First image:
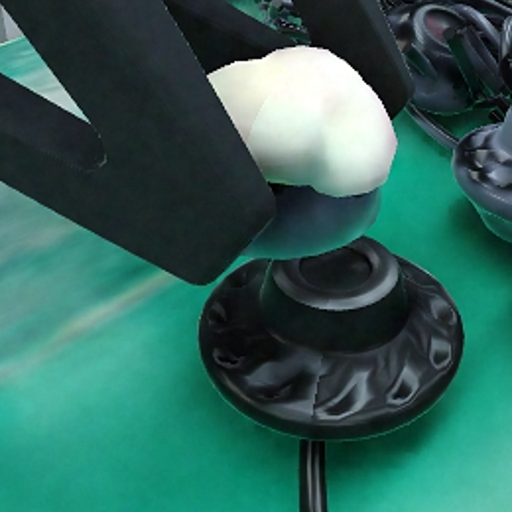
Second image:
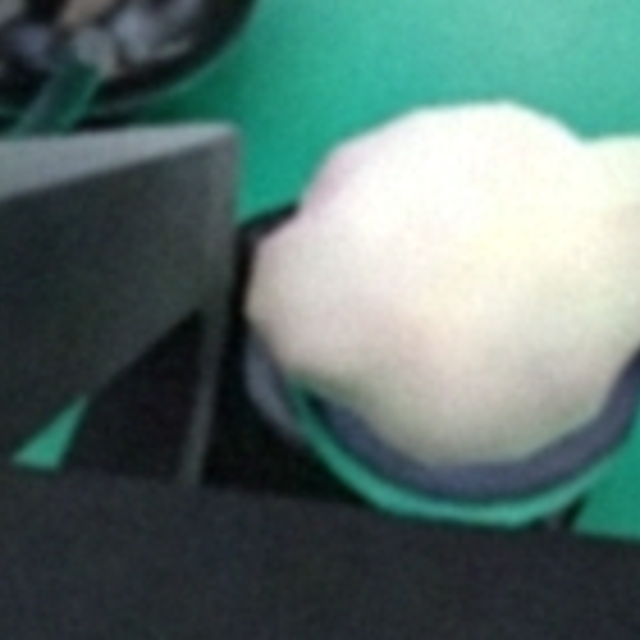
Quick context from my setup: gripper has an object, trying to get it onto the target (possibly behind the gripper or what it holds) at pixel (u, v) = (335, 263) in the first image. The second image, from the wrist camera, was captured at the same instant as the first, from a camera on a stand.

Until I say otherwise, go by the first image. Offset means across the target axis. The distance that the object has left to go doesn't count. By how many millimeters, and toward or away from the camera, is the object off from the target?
4.1 mm toward the camera.
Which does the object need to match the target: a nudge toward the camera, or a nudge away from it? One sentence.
It needs a nudge away from the camera.
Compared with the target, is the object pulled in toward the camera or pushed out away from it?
Pulled in
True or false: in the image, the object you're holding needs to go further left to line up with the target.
False
